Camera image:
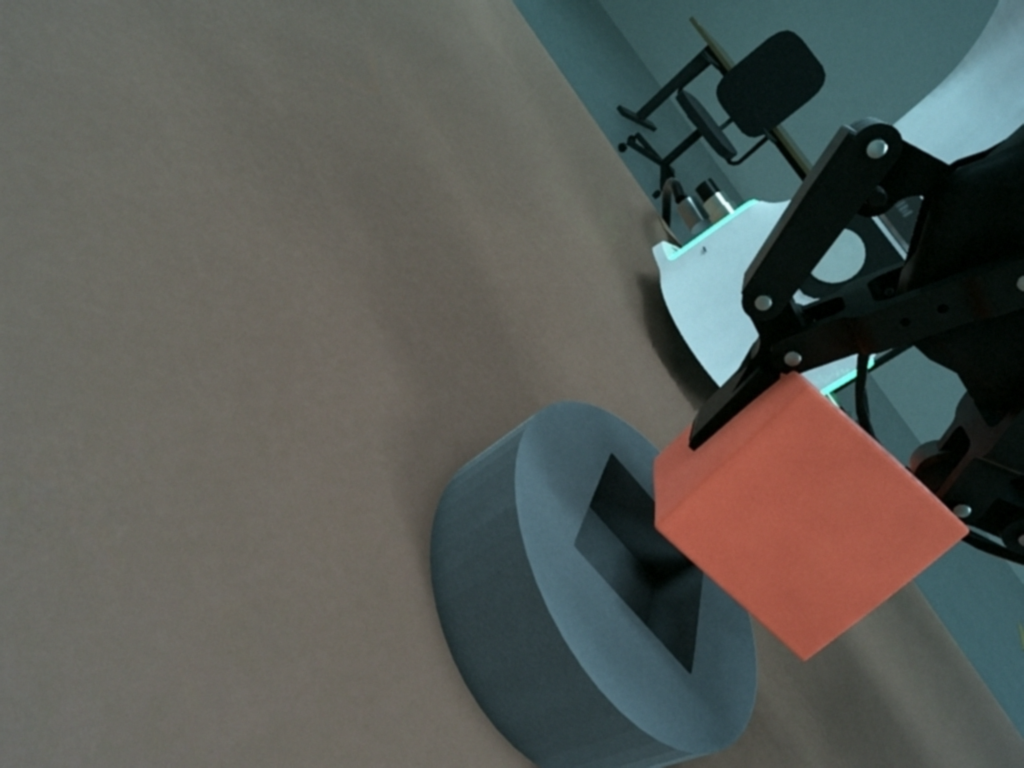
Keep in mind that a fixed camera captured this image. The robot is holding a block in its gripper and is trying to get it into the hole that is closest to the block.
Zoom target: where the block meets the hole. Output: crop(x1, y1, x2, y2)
crop(464, 208, 1024, 768)
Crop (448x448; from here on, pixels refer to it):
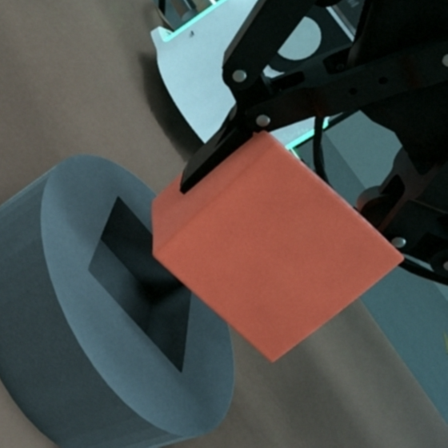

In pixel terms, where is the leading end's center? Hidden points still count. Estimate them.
(203, 272)

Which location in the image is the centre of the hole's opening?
(146, 276)

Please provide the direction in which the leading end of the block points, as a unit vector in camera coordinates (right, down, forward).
[-0.64, 0.71, 0.30]

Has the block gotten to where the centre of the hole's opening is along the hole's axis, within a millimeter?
no

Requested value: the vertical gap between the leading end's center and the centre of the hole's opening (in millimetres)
28 mm

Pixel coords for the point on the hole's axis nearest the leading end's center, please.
(196, 251)

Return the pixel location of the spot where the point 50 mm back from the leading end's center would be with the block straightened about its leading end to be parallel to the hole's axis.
(314, 220)

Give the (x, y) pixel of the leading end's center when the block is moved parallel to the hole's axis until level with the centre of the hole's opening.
(152, 296)

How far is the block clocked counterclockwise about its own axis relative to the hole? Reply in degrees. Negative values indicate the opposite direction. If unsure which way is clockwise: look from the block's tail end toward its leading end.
-3

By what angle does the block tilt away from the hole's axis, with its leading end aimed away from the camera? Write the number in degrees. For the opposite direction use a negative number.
-9

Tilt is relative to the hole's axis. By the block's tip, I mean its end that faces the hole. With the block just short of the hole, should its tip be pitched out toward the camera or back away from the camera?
Back away from the camera

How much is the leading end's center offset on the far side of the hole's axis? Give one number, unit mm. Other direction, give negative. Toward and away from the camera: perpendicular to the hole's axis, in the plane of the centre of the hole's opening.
-4

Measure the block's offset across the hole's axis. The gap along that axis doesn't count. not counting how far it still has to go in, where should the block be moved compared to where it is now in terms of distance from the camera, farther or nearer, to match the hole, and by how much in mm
farther, 4 mm

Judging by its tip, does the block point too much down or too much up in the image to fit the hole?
down

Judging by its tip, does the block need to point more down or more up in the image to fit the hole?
up

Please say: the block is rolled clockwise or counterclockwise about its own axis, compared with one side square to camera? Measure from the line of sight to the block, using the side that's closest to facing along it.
counterclockwise

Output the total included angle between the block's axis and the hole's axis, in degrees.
17°
